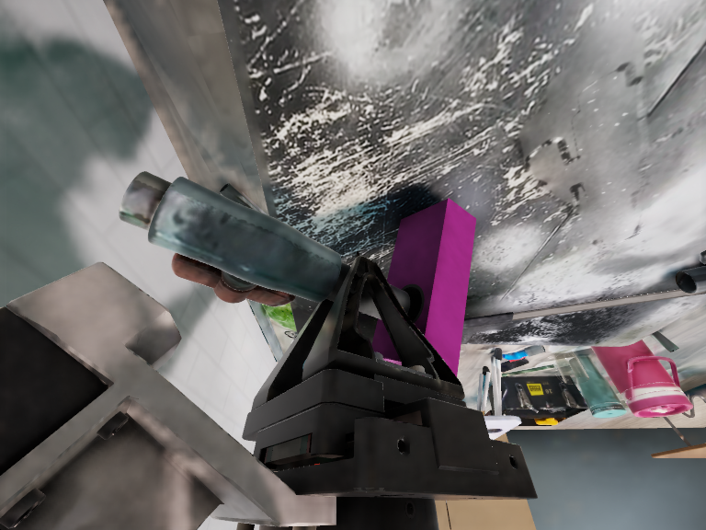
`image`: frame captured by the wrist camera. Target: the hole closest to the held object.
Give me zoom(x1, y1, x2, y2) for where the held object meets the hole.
zoom(270, 220, 450, 400)
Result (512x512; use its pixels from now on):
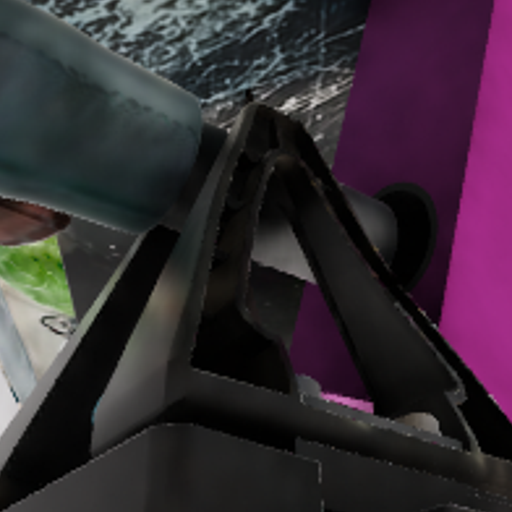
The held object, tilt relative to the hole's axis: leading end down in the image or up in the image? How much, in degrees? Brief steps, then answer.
Leading end at [363, 248]
50 mm back along its center line: [169, 166]
If it were straight, that would be at [171, 164]
The difference has a component of 3.3 px down in the image
At about 5.21 px/mm, that's 3.3 / 5.21 = 0.6 mm
Its rear end leans asin(0.6 / 50) = 1° that way, so its leading end points up in the image
Answer: 1° up
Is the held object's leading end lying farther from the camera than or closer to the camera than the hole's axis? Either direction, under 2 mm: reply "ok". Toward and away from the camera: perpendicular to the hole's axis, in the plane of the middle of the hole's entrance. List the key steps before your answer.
Leading end at [363, 248], hole at [387, 243]
Gap along the axis ≈ 3.3 mm
Pushed straight in, it lands at [374, 253]
Its miss has a component of 7.8 px farther from the camera
Scale that way ≈ 2.92 px/mm
Offset = 7.8 / 2.92 = 2.7 mm
Answer: farther
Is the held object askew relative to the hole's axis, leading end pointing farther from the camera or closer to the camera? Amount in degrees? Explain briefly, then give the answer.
Leading end at [363, 248]
50 mm back along its center line: [169, 166]
If it were straight, that would be at [171, 164]
The difference has a component of 0.4 px farther from the camera
At about 1.99 px/mm, that's 0.4 / 1.99 = 0.2 mm
Its rear end leans asin(0.2 / 50) = 0° that way
Answer: 0°
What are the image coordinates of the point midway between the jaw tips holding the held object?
[232, 157]
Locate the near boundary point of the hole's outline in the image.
[423, 259]
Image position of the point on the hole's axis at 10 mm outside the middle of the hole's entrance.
[353, 228]
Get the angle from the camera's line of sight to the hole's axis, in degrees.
51
